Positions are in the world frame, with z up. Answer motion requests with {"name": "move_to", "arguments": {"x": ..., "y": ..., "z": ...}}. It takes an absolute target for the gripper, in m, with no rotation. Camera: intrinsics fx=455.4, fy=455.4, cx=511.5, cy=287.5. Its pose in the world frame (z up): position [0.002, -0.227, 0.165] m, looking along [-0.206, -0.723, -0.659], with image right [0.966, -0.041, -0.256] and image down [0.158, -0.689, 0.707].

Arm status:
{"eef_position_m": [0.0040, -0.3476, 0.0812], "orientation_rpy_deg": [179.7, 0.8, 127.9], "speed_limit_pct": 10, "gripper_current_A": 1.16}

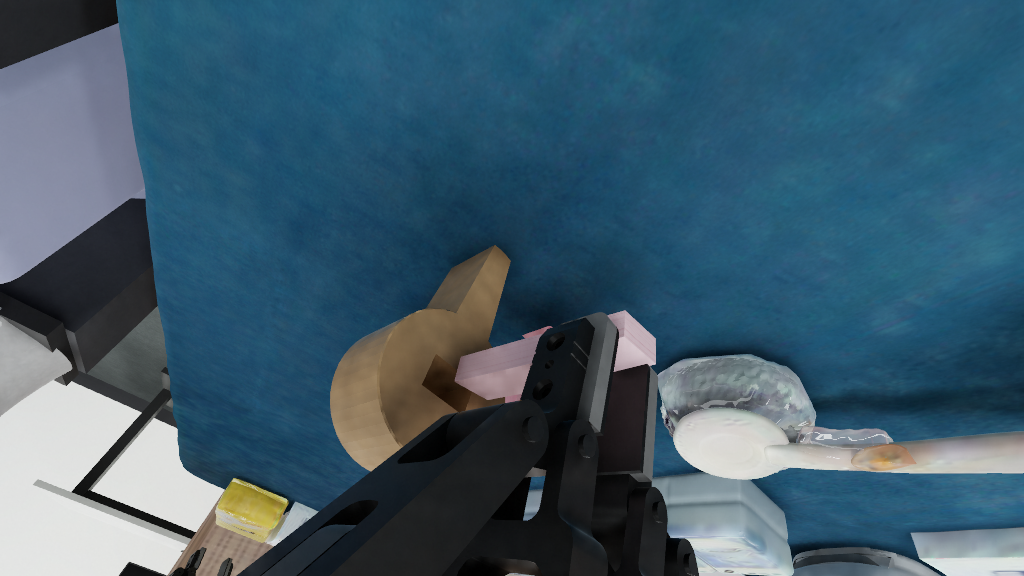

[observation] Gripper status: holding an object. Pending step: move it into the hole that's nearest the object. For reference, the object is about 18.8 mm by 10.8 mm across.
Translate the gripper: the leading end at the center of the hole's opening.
{"name": "move_to", "arguments": {"x": -0.0033, "y": -0.3431, "z": 0.0887}}
